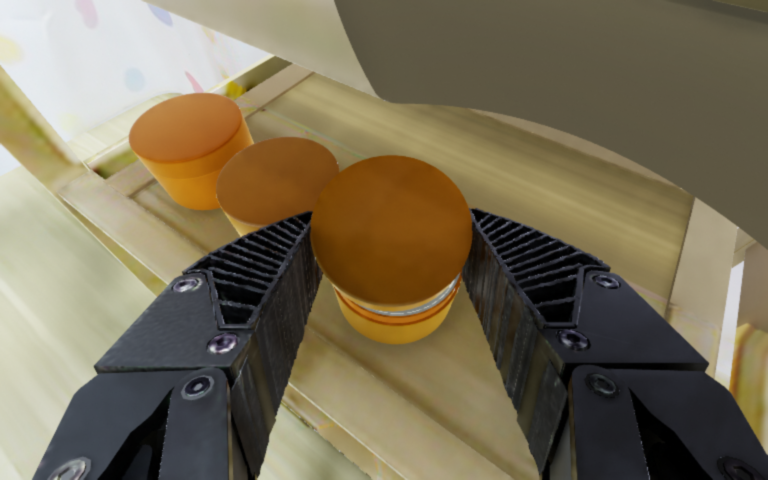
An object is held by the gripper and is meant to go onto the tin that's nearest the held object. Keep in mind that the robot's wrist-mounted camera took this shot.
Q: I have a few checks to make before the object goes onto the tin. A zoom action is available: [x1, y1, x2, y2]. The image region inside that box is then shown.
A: [260, 130, 500, 370]
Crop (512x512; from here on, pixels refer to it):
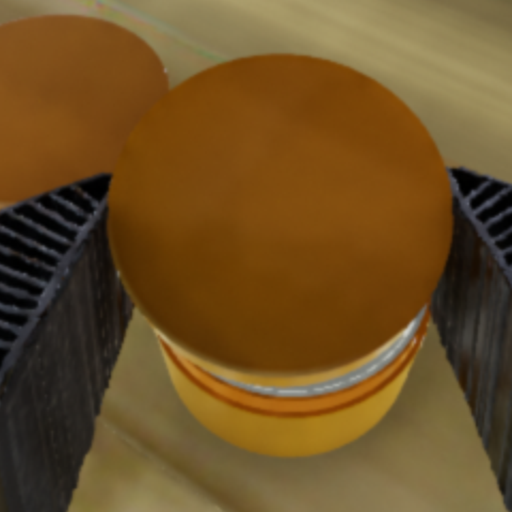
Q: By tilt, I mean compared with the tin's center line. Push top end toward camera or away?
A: away
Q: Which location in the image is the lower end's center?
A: [279, 226]
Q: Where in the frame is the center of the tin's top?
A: [290, 262]
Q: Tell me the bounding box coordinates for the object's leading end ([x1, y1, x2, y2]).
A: [120, 87, 438, 387]
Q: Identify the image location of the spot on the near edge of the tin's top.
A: [287, 399]
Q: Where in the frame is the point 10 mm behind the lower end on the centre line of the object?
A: [279, 204]
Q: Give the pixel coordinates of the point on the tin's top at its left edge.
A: [148, 258]
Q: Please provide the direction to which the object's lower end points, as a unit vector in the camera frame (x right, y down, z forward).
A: [0.02, 0.33, 0.94]
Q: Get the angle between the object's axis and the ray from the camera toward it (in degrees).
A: 20°
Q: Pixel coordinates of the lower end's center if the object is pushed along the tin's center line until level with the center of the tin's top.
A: [278, 262]
